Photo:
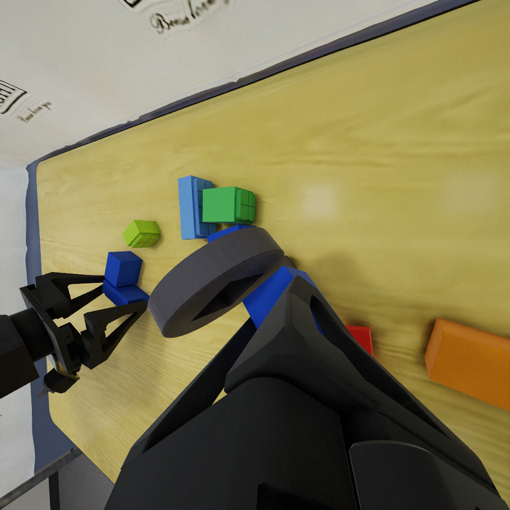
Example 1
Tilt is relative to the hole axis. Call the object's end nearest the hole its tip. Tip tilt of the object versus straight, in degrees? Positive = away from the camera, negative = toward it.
+10°
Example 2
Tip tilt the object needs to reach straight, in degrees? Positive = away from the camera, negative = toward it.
-10°
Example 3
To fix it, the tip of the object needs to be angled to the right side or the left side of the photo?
It needs to be angled to the left side.
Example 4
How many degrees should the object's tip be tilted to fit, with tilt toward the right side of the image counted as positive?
-6°
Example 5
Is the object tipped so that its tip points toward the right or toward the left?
Its tip points toward the right.
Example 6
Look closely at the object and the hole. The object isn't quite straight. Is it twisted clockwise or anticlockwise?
clockwise
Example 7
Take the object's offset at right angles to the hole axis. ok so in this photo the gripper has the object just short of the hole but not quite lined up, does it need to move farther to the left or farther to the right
farther to the left
